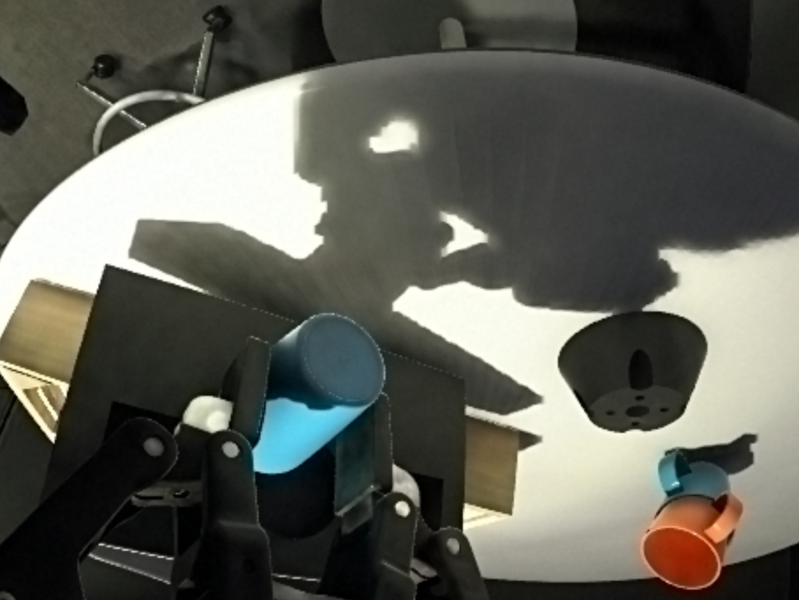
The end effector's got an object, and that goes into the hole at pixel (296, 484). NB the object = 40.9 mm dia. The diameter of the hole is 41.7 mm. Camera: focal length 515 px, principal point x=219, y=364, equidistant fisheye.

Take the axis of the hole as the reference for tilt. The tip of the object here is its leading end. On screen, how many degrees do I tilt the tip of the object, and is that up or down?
5°, up

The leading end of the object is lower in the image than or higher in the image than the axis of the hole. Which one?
higher

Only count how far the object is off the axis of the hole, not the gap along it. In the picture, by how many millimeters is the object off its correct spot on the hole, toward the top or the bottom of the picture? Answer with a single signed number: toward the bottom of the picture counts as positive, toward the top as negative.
-27 mm

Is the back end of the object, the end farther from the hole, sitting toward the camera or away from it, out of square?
Away from it

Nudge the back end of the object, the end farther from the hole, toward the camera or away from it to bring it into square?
Toward the camera

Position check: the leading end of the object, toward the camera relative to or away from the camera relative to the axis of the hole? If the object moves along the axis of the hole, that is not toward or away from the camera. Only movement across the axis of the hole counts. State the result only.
toward

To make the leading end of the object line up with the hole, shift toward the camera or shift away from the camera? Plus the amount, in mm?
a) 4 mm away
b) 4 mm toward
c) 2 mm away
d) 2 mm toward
a

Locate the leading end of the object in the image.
x=266, y=420

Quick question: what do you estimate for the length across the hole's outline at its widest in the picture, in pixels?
108 px

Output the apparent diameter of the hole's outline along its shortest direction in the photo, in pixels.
97 px

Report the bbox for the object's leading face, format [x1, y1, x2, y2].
[214, 369, 315, 474]

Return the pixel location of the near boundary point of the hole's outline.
x=249, y=505

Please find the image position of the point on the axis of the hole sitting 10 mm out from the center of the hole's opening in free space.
x=308, y=481

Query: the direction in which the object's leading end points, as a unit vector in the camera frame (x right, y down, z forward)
[-0.33, 0.42, 0.85]

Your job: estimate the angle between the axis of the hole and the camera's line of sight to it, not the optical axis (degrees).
27°

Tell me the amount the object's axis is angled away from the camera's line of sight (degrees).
31°

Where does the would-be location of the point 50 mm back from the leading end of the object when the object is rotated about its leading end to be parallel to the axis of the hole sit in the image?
x=335, y=379

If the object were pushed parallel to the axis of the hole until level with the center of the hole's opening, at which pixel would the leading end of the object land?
x=260, y=424

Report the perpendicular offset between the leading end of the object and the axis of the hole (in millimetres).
27 mm
